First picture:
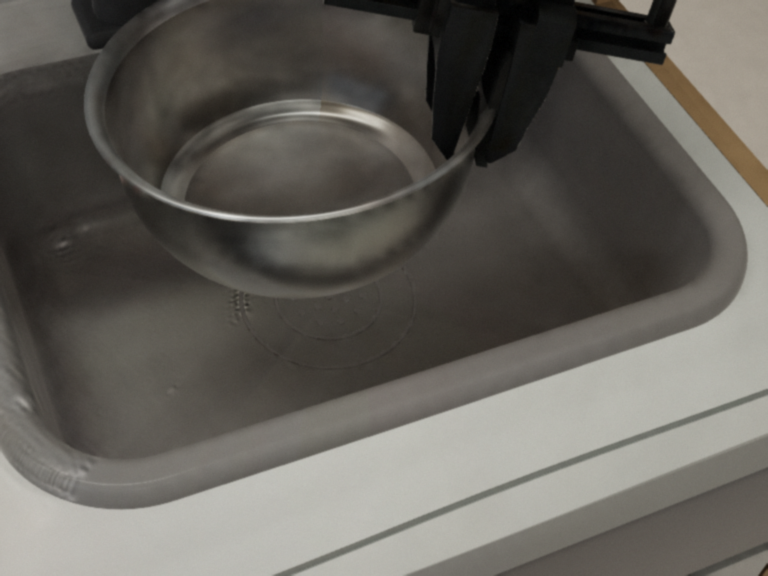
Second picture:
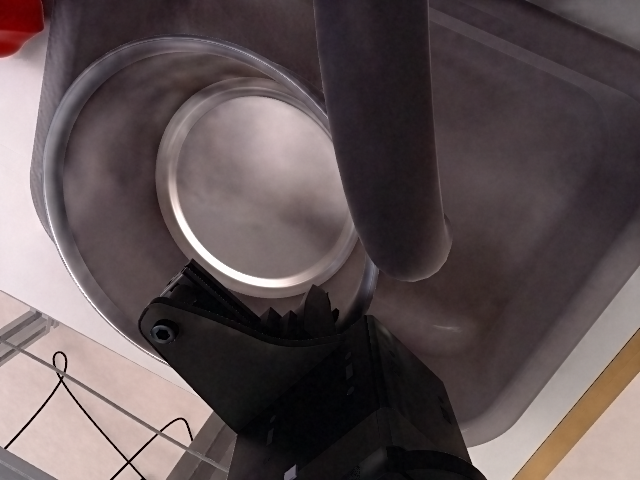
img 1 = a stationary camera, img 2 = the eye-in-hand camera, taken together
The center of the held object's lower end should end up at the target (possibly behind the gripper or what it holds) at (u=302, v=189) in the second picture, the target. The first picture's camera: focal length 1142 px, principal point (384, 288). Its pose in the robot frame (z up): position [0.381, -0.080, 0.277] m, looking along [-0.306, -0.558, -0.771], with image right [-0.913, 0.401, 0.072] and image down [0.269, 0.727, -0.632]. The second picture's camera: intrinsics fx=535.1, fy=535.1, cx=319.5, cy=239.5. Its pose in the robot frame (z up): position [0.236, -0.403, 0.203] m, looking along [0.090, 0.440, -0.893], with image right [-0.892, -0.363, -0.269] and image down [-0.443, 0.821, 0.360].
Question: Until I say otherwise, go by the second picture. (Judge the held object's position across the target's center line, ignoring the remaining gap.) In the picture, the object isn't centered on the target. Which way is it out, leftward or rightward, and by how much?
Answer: Leftward, 16.8 mm
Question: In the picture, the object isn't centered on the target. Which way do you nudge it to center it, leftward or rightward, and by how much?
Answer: Rightward, 16.8 mm
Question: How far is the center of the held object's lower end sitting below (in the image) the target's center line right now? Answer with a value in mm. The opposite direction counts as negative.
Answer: +1.5
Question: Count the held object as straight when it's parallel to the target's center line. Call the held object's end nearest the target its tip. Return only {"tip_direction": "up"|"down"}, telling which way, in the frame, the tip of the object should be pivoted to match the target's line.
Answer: {"tip_direction": "up"}
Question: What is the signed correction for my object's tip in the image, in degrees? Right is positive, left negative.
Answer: -2°
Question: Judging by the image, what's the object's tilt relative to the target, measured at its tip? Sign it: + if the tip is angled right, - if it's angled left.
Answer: 2°
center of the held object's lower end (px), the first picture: (301, 200)
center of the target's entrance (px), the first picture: (335, 180)
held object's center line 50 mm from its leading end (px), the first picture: (293, 77)
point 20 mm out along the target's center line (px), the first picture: (337, 136)
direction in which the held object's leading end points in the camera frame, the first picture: [-0.01, 0.65, 0.76]
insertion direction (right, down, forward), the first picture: [-0.07, 0.63, 0.77]
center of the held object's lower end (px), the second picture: (259, 191)
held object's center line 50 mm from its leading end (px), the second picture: (196, 227)
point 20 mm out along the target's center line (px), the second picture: (285, 204)
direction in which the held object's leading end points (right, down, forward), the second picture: [0.30, -0.30, 0.90]
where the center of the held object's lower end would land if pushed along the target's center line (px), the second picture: (262, 189)
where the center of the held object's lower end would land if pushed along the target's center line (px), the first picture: (301, 208)
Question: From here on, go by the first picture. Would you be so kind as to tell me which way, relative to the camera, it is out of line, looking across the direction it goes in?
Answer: Toward the camera
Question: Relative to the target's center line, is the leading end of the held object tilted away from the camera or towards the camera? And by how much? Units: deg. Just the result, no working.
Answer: towards, 1 degree
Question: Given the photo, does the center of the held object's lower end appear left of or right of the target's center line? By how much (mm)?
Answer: left, 10.7 mm
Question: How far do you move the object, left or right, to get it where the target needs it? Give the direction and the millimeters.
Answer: 10.7 mm right
